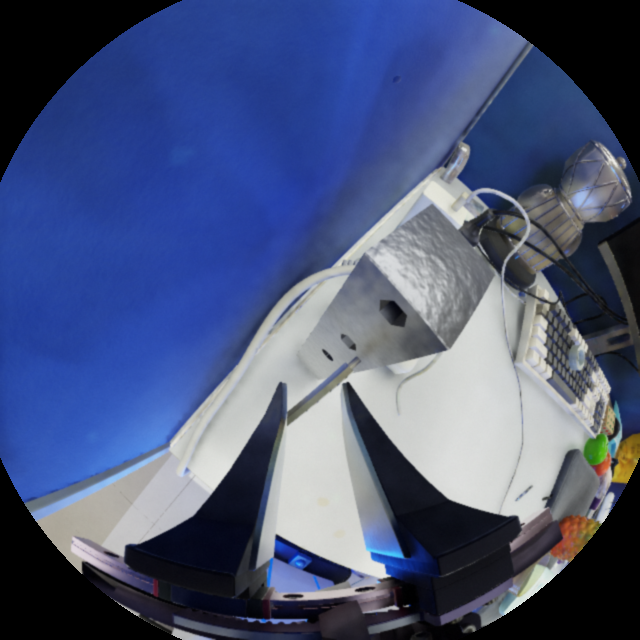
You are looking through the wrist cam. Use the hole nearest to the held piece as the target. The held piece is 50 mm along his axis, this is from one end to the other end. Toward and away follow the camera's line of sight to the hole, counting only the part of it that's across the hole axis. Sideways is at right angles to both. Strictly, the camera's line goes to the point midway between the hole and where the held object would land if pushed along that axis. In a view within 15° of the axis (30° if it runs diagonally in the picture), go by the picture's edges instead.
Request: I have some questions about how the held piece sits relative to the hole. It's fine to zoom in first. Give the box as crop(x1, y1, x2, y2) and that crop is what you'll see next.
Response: crop(280, 310, 400, 430)
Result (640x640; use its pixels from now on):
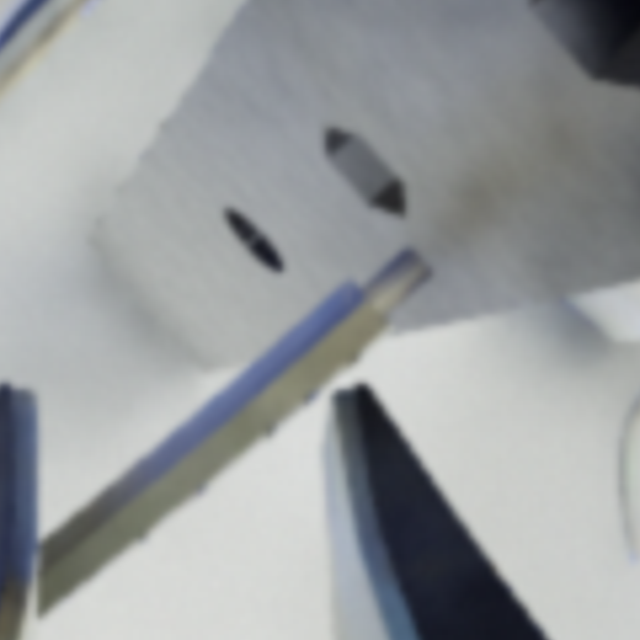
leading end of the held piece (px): (421, 259)
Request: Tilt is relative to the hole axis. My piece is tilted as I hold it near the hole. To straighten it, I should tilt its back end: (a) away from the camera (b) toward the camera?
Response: b
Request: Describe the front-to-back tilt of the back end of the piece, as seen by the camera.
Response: Leaning away from the camera
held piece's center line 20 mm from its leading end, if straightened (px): (230, 441)
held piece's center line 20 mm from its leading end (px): (224, 432)
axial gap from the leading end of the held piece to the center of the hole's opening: 1.1 mm
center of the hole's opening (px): (364, 171)
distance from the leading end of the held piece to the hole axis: 7.9 mm
